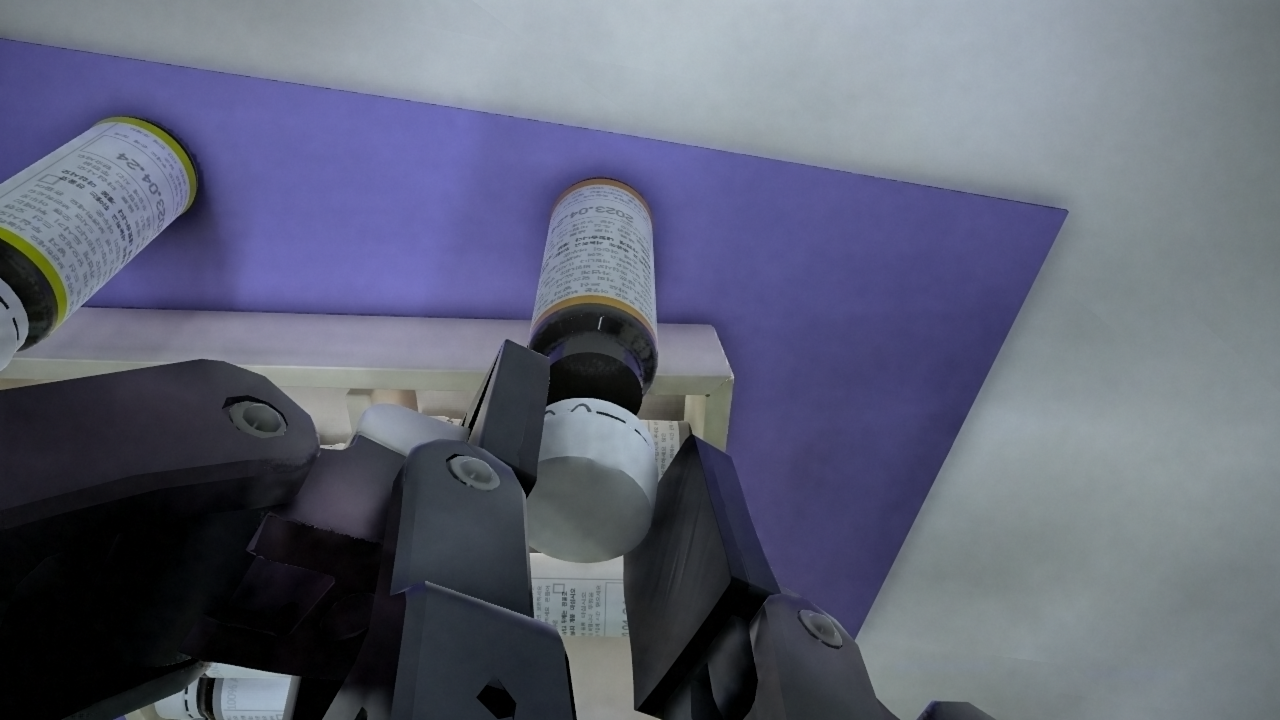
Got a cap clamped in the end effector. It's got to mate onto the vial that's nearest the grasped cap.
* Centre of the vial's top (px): [589, 396]
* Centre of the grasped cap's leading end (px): [588, 450]
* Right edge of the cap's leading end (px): [655, 457]
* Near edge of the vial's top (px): [592, 351]
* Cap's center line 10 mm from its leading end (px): [580, 495]
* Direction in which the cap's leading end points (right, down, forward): [0.06, -0.57, 0.82]
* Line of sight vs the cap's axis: 41°
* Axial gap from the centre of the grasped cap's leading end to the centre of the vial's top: 17.1 mm
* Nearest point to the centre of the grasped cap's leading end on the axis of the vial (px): [585, 461]
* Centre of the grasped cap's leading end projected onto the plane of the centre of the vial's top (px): [592, 385]
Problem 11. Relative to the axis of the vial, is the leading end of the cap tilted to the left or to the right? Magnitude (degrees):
4° right
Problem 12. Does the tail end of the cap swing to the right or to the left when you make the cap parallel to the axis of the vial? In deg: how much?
4° right
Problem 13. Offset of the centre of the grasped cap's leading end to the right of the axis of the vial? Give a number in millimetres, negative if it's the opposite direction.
0.4
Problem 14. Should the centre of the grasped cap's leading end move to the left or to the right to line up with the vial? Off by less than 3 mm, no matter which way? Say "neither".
neither
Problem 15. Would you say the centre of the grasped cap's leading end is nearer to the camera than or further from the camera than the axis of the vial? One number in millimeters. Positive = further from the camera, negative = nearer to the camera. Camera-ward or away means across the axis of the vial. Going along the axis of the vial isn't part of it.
-2.3
